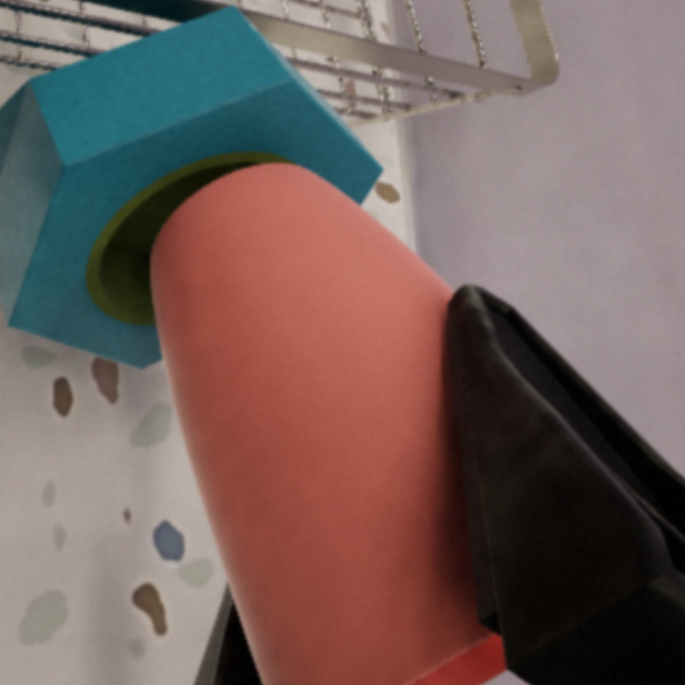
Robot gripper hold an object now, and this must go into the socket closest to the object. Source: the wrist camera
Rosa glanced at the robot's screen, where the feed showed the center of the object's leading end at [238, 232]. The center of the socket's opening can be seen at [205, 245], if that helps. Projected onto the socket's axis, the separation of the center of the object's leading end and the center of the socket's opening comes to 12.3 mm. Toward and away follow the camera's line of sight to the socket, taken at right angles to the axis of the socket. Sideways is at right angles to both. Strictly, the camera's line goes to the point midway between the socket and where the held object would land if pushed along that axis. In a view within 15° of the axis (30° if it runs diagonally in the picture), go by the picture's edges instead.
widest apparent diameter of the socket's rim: 222 px
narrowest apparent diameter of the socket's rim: 128 px
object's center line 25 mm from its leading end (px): [281, 304]
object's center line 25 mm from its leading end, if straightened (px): [281, 304]
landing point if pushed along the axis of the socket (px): [220, 201]
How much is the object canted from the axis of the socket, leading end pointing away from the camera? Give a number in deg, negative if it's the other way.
0
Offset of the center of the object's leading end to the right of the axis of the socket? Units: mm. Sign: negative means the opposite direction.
10
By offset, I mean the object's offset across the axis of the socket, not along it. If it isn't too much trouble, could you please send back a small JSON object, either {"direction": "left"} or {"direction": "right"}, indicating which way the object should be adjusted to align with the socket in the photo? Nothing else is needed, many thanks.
{"direction": "left"}
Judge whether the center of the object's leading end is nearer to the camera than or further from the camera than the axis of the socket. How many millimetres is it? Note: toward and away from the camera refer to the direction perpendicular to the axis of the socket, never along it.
nearer, 15 mm
